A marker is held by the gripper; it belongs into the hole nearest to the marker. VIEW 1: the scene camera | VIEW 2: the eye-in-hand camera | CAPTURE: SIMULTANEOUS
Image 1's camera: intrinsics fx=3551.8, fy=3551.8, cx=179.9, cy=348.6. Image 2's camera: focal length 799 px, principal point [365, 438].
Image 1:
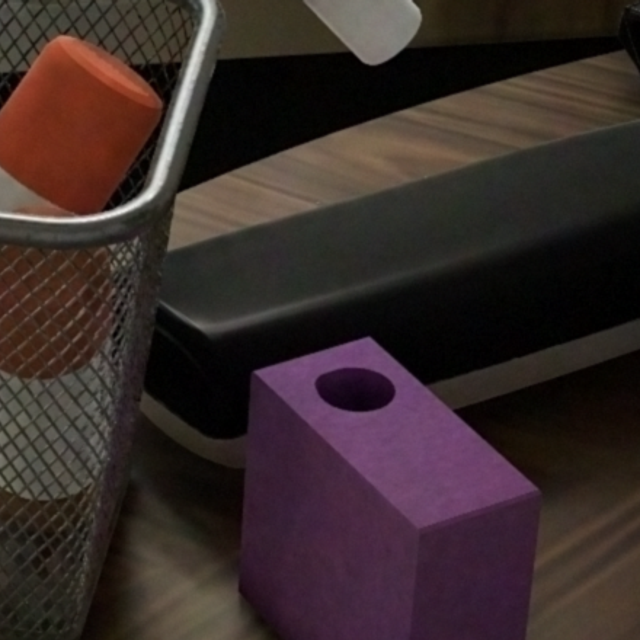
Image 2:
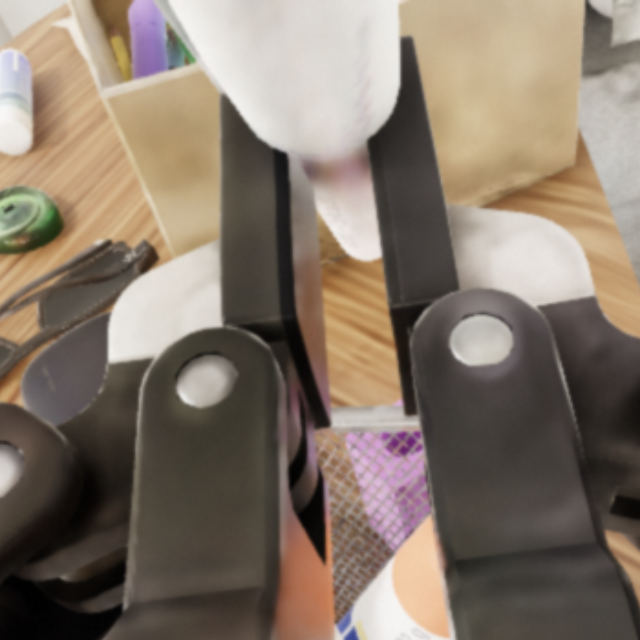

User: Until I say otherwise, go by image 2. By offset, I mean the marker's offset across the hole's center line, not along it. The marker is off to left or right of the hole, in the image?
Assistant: Right
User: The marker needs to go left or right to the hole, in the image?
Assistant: Left
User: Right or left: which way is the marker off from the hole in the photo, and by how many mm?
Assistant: Right, 1 mm
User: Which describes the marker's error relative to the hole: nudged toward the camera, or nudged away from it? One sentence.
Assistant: It's nudged away from the camera.
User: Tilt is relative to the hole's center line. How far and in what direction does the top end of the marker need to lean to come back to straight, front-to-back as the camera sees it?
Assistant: 43° away from the camera
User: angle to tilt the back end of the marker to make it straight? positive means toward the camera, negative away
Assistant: -43°
